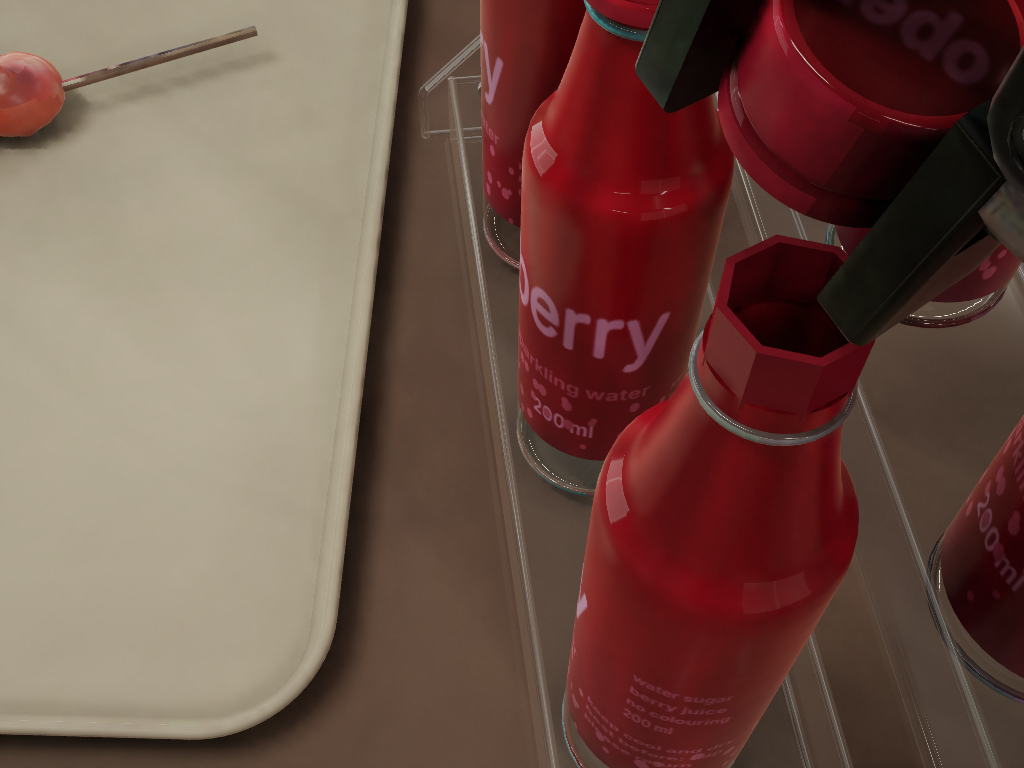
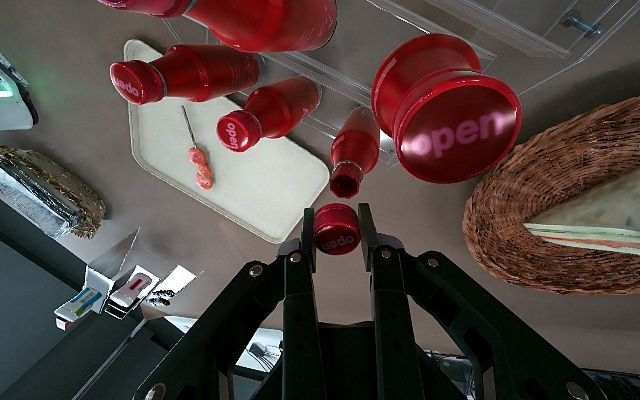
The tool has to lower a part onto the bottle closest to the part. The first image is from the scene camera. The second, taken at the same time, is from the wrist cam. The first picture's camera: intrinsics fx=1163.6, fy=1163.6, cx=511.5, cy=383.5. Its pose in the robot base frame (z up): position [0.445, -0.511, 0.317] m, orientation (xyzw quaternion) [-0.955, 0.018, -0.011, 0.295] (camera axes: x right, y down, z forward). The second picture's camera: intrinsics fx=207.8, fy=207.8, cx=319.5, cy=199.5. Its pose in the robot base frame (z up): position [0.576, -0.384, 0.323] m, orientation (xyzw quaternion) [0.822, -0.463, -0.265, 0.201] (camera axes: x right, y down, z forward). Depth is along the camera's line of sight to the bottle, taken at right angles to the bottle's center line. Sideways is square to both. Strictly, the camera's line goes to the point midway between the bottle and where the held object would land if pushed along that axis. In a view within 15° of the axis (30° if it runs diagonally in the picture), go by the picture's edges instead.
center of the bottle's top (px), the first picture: (799, 298)
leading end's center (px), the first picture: (839, 119)
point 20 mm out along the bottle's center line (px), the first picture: (832, 200)
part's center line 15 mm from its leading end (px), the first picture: (896, 33)
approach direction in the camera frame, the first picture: [-0.01, 0.56, 0.83]
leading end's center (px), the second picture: (335, 221)
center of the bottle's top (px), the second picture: (344, 186)
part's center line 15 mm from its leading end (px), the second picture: (336, 238)
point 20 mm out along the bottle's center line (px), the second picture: (339, 201)
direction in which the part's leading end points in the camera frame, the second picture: [0.02, -0.58, 0.82]
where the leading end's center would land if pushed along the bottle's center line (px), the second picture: (344, 191)
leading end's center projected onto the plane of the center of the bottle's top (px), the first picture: (777, 311)
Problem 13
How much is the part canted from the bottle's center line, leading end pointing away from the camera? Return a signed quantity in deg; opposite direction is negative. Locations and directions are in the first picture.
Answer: 8
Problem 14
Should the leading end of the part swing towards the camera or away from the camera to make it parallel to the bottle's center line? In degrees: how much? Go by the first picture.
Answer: towards, 8°
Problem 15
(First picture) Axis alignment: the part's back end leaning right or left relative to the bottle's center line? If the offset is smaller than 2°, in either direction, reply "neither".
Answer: right
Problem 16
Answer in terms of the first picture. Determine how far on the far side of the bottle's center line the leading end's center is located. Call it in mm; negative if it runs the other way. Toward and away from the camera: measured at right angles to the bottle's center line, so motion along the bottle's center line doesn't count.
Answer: -3
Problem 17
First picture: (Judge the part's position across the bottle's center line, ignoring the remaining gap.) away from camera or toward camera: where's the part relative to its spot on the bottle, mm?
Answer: toward camera, 3 mm
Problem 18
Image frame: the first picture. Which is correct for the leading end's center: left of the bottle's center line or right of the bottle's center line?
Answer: left
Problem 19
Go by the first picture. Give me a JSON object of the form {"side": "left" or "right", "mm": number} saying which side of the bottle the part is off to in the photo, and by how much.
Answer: {"side": "left", "mm": 2}
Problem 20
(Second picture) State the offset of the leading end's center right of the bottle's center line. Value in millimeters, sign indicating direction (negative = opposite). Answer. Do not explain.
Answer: 1
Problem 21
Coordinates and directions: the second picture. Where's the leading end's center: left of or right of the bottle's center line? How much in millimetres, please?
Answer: right, 1 mm
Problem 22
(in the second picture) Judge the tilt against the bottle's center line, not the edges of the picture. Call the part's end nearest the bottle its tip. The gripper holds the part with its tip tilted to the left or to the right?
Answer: The tip is tilted to the left.
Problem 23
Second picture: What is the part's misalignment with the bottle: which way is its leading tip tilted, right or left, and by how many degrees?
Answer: Left, 13 degrees
